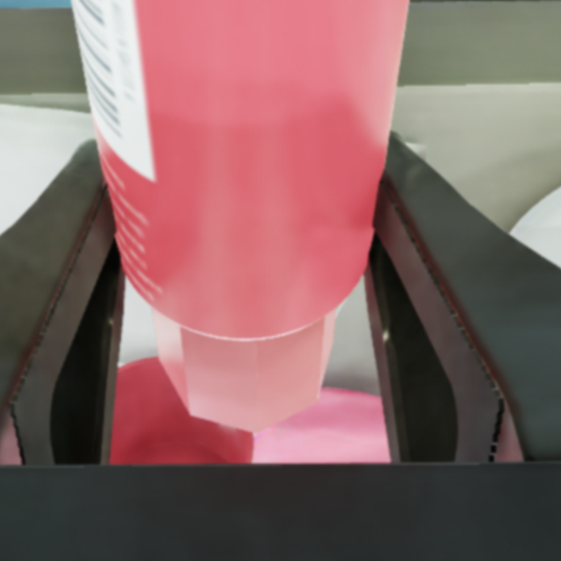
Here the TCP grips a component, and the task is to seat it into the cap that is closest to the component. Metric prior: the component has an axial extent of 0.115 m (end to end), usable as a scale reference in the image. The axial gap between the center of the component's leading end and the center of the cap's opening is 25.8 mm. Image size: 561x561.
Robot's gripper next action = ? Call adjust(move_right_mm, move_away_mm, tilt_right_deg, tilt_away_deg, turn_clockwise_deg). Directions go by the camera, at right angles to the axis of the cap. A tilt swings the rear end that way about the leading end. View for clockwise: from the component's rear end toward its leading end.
adjust(-16.5, -2.1, -1, 0, 0)
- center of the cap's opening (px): (159, 440)
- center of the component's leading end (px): (246, 351)
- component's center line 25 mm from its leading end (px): (244, 271)
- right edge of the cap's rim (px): (248, 430)
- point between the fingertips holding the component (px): (240, 167)
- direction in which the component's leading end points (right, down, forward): [0.06, 0.62, 0.78]
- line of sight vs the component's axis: 27 deg
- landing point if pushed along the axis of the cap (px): (249, 419)
